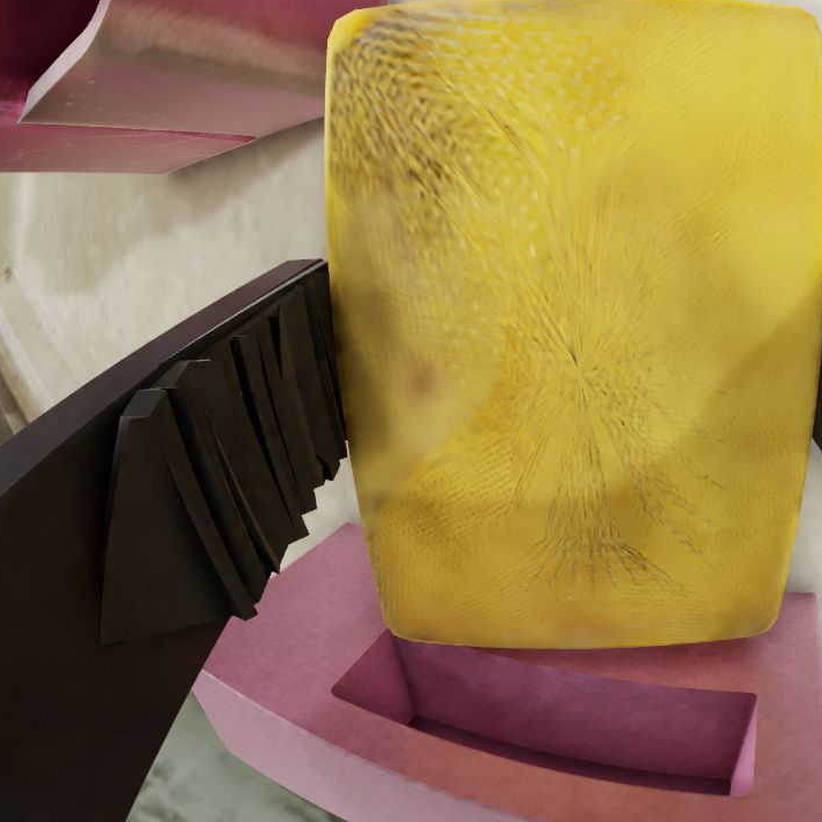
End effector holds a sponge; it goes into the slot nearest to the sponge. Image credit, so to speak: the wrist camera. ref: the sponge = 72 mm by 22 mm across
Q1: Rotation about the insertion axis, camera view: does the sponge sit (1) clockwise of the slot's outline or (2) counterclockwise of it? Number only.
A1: 2
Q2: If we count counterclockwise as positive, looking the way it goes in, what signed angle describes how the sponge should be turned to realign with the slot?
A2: -16°
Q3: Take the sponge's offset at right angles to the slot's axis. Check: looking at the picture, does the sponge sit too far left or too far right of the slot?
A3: Too far right
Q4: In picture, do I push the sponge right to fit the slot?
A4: No
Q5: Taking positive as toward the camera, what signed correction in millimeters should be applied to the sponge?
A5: +20.9 mm
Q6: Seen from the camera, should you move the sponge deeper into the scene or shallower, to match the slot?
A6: Shallower
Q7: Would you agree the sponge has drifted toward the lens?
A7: No
